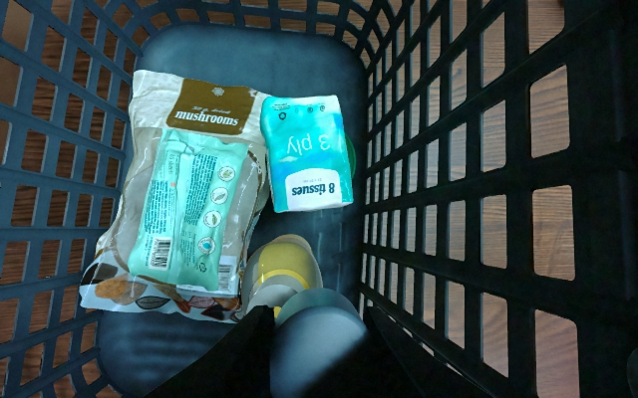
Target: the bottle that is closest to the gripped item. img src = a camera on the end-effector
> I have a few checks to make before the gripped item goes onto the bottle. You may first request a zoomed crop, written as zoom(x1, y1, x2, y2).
zoom(160, 128, 430, 398)
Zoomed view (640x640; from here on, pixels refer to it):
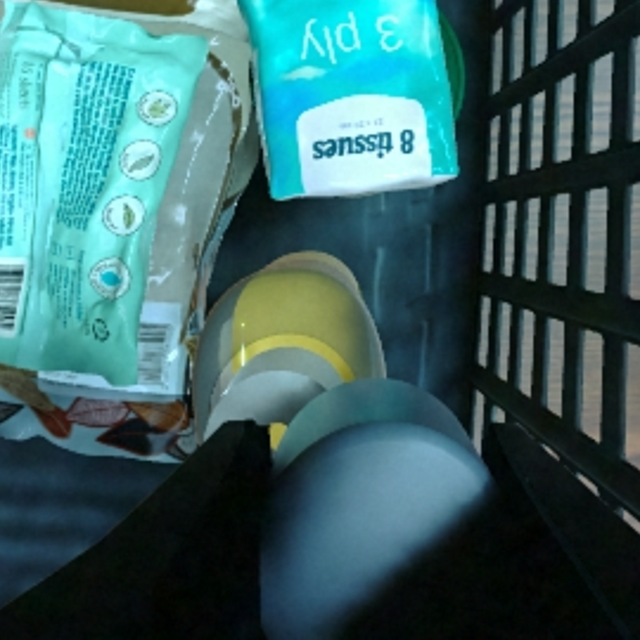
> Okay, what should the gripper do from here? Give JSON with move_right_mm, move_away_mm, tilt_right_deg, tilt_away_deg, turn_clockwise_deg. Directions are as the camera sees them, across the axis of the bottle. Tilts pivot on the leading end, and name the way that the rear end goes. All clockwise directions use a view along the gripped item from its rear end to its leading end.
{"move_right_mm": -16.6, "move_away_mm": 0.3, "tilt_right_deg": 1, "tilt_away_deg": 1, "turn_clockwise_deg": 0}
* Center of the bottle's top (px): (276, 446)
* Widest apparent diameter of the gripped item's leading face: 221 px
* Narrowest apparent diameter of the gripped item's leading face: 209 px
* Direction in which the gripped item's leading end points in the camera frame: [-0.05, 0.12, 0.99]
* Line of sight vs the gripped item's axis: 18.8°
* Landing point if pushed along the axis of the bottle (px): (368, 447)
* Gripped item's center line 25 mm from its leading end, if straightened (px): (388, 566)
